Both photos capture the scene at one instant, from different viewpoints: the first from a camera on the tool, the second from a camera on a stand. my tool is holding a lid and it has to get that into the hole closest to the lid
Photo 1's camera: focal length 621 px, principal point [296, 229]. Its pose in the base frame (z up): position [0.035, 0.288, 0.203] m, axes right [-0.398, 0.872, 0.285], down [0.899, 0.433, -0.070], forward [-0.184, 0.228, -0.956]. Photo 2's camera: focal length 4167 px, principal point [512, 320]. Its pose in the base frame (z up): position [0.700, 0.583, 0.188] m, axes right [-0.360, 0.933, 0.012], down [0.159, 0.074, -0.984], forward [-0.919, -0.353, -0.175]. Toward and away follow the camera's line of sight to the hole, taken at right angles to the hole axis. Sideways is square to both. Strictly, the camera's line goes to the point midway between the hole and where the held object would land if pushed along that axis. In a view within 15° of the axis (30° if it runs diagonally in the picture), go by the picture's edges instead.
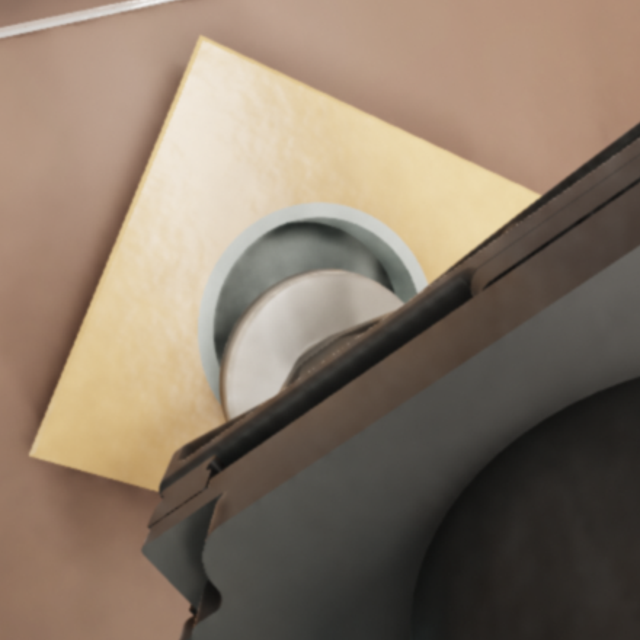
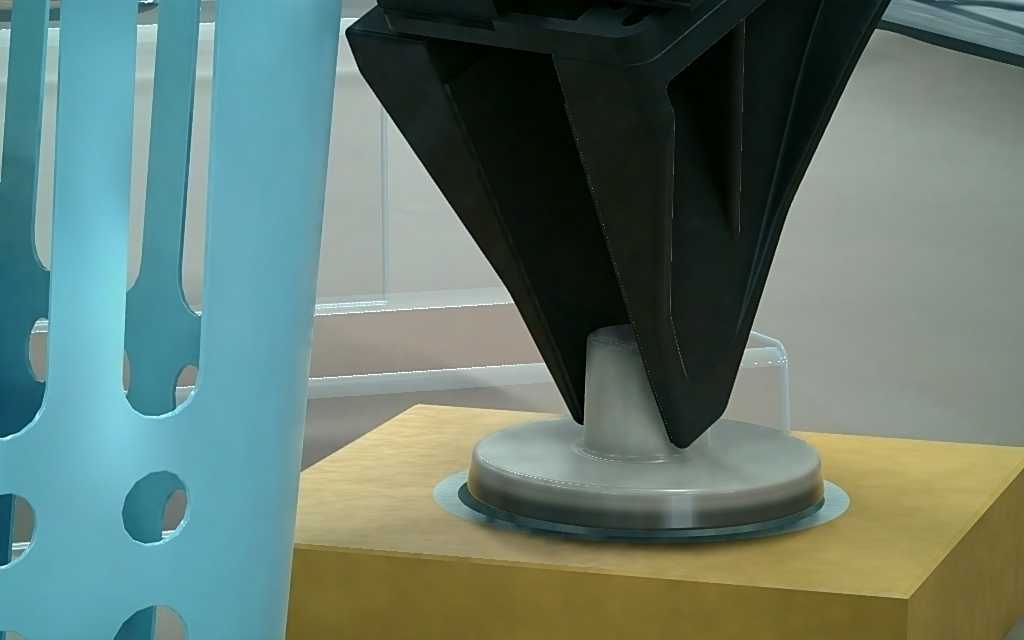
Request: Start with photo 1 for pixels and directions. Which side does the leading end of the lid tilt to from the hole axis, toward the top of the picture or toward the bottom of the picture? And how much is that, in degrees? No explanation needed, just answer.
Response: Up, 1.1°
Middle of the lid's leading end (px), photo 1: [326, 376]
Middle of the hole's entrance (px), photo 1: [322, 326]
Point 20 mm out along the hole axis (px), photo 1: [347, 332]
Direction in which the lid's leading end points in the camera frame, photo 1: [-0.28, 0.05, 0.96]
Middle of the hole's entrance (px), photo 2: [641, 495]
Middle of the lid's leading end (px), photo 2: [645, 487]
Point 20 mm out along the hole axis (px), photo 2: [643, 383]
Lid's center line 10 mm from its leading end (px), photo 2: [646, 431]
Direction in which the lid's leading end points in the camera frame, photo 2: [-0.01, 0.98, 0.19]
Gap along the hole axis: 4.4 mm
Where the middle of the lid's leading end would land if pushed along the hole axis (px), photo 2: [645, 512]
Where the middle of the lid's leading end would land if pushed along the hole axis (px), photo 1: [321, 374]
